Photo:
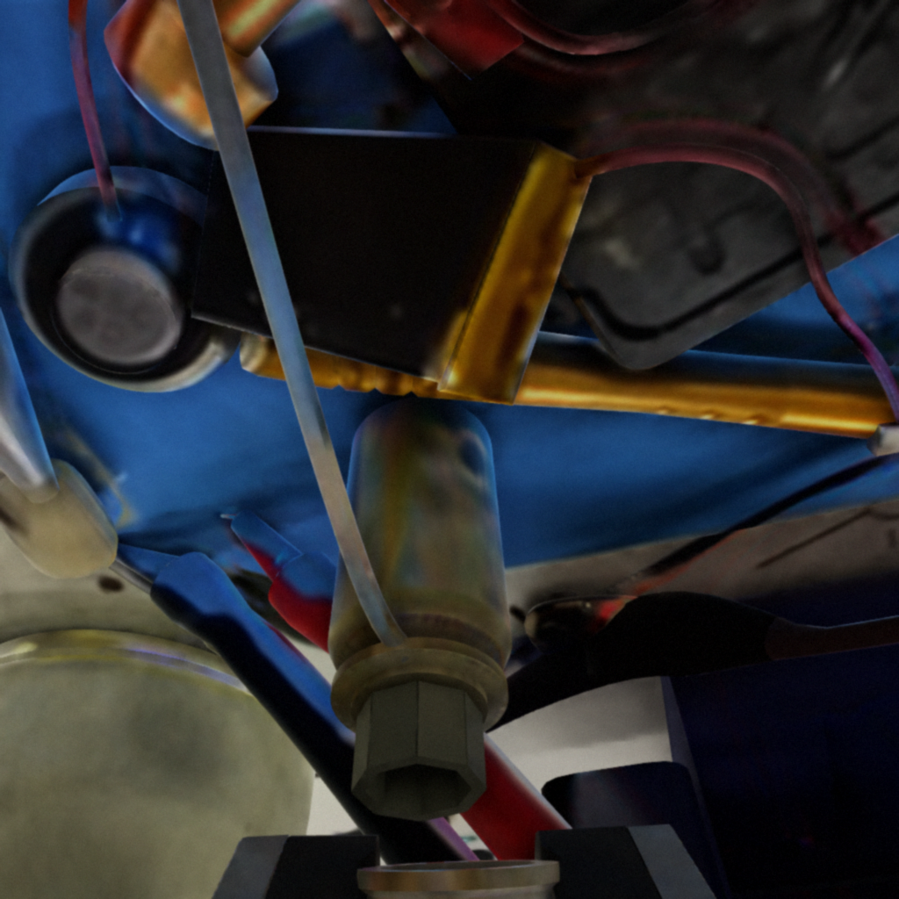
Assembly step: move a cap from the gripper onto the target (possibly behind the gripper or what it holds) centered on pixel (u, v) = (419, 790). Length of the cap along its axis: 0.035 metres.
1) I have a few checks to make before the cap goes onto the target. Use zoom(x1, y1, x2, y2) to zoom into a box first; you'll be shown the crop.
zoom(310, 539, 670, 899)
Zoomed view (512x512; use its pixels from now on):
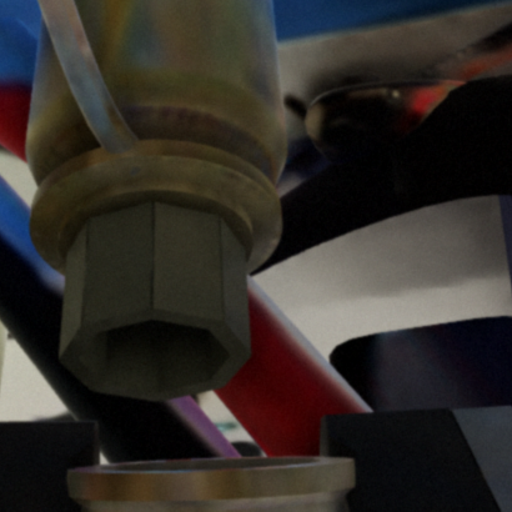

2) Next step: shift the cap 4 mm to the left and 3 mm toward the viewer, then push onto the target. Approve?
No. Swing the cap's back end 24° toward the viewer, pivoting on its leading end. Then make that move, and slide it straight on.

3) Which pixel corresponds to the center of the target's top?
x=155, y=357

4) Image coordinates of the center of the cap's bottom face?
x=210, y=463

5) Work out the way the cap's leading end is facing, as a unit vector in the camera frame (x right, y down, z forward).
[-0.03, -0.89, 0.45]

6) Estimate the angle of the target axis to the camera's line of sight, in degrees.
64

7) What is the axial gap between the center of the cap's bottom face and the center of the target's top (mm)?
6

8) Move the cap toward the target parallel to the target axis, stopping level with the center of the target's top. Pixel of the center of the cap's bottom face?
x=208, y=373
